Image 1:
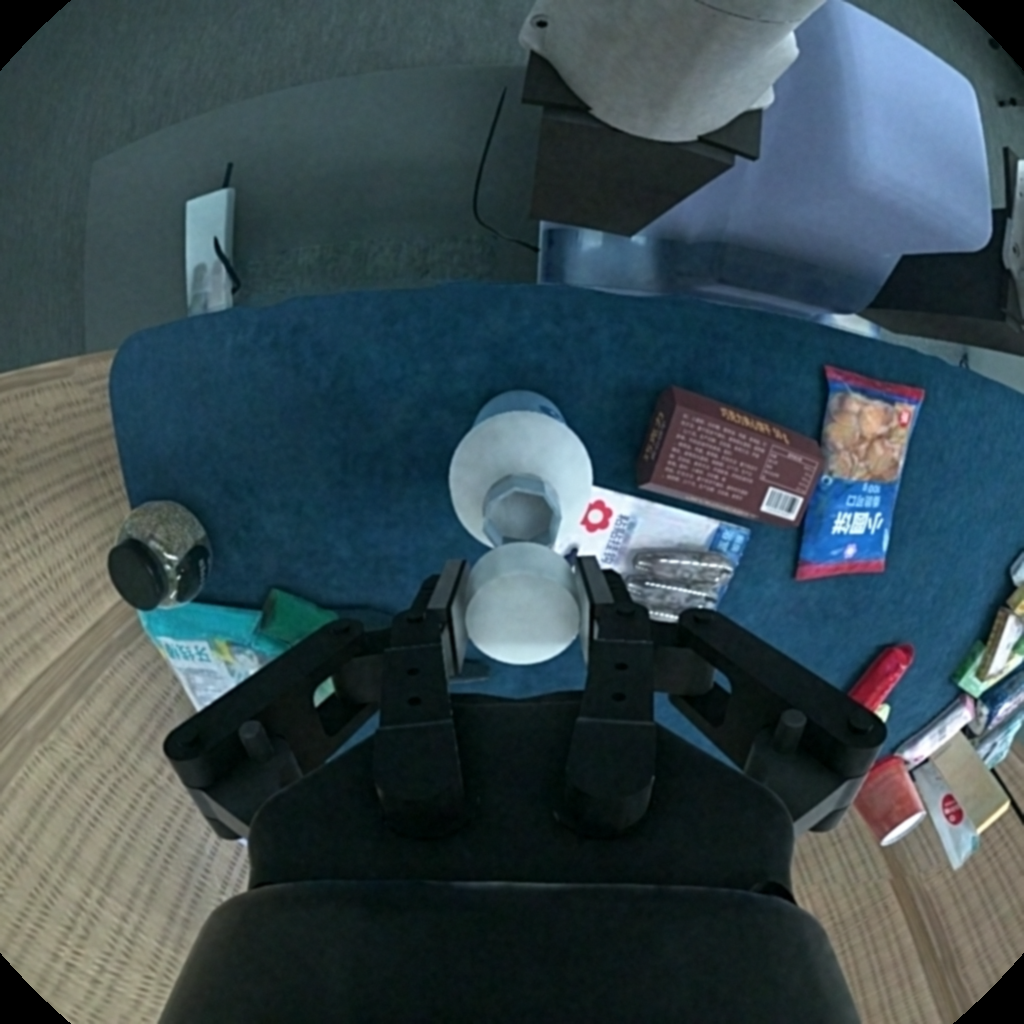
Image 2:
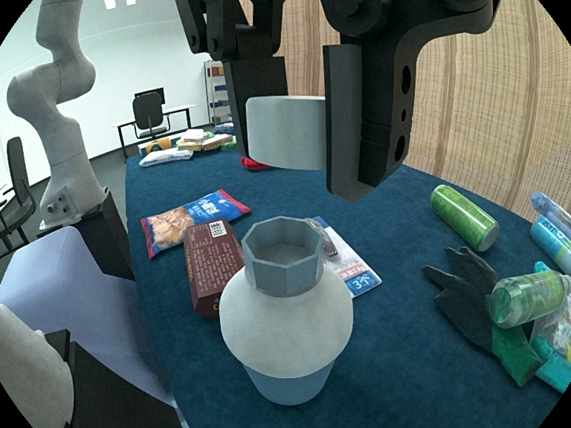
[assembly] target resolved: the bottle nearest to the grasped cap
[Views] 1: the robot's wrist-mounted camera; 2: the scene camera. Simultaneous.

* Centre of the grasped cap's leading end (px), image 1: (522, 590)
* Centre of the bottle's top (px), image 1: (521, 524)
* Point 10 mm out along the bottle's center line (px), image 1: (521, 536)
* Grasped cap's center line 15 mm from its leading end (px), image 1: (522, 617)
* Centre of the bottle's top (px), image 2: (283, 238)
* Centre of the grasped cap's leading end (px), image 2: (305, 151)
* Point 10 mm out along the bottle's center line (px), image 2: (282, 215)
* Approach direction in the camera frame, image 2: [0.02, 0.85, 0.53]
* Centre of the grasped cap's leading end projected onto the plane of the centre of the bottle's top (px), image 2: (303, 227)
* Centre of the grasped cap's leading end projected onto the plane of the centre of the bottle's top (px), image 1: (521, 548)
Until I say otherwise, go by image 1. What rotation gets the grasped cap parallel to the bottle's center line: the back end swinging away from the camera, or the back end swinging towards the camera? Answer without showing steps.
Towards
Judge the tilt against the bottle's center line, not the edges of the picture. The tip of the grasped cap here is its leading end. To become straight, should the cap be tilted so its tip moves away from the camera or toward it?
It should be tilted so its tip moves away from the camera.
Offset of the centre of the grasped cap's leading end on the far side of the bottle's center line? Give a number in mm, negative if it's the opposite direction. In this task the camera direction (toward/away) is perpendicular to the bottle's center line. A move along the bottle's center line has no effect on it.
+10.0
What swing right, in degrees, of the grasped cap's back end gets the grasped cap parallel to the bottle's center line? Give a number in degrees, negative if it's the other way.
0
